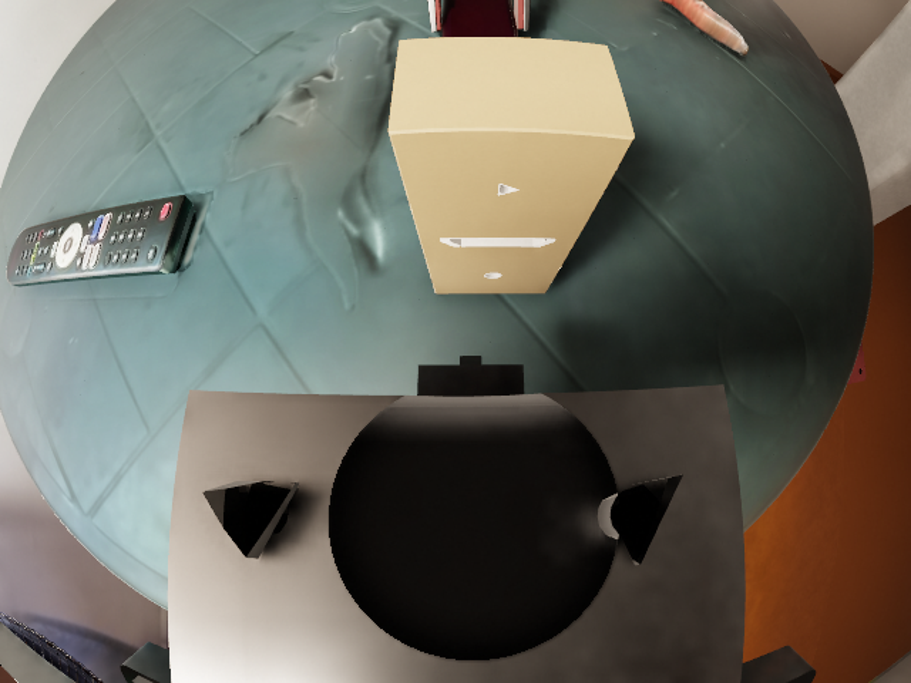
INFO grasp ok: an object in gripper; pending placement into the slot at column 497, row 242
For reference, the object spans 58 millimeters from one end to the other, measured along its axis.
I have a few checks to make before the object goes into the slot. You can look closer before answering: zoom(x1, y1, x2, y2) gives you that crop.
zoom(350, 200, 590, 440)
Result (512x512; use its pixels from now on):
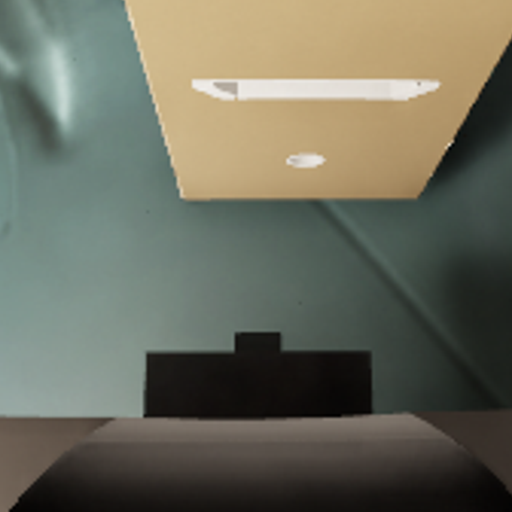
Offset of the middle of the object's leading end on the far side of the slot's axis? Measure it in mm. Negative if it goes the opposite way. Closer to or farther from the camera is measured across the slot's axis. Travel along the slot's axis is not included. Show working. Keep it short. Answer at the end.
Leading end at [258, 334], slot at [316, 89]
Gap along the axis ≈ 38.3 mm
Pushed straight in, it lands at [255, 64]
Its miss has a component of 26.1 px closer to the camera
Scale that way ≈ 2.84 px/mm
Offset = 26.1 / 2.84 = 9.2 mm
Answer: -9.2
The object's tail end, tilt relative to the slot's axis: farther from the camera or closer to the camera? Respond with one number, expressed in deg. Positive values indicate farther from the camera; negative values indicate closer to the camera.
-10
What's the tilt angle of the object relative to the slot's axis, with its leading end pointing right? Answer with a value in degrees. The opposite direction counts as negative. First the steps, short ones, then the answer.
Leading end at [258, 334]
10 mm back along its center line: [258, 409]
If it were straight, that would be at [258, 411]
The difference has a component of 0.3 px right
At about 7.83 px/mm, that's 0.3 / 7.83 = 0.0 mm
Its tail end leans asin(0.0 / 10) = 0° that way
Answer: 0
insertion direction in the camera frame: [0.00, -0.98, 0.18]
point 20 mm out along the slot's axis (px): [320, 216]
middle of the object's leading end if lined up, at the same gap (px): [322, 342]
